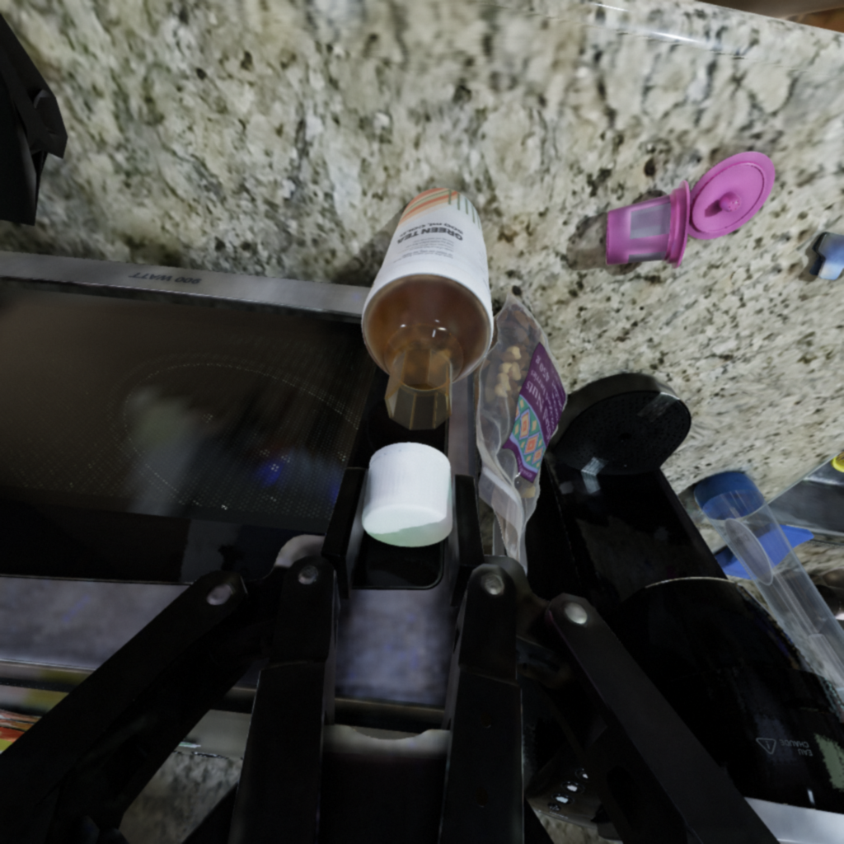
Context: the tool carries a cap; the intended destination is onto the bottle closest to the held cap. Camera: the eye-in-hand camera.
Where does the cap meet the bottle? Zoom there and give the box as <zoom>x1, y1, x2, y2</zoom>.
<zoom>290, 300, 540, 550</zoom>
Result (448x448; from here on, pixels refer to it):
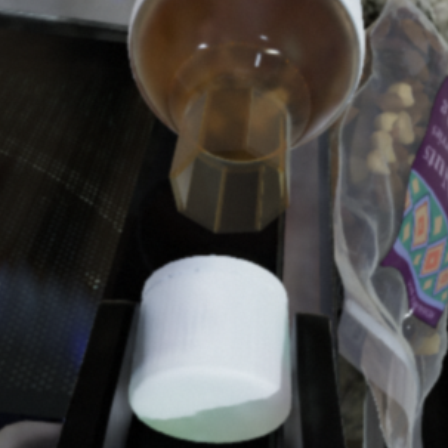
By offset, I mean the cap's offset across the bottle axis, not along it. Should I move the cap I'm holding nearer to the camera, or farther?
I should move it nearer.
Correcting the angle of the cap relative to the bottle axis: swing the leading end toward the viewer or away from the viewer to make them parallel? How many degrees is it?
away, 5°
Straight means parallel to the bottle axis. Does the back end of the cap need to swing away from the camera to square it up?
No
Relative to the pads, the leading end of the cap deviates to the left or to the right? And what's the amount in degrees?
0°
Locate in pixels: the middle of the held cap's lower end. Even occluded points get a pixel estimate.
x=214, y=300
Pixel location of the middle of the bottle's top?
x=230, y=191
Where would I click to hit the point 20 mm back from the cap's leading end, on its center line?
x=206, y=389
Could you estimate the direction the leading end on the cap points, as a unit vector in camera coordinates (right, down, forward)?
[0.05, -0.75, 0.66]
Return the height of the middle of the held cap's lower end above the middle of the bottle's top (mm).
16.4 mm
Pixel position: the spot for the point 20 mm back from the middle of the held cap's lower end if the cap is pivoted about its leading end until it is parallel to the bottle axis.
x=204, y=384
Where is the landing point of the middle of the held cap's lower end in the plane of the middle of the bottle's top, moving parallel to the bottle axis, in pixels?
x=221, y=243
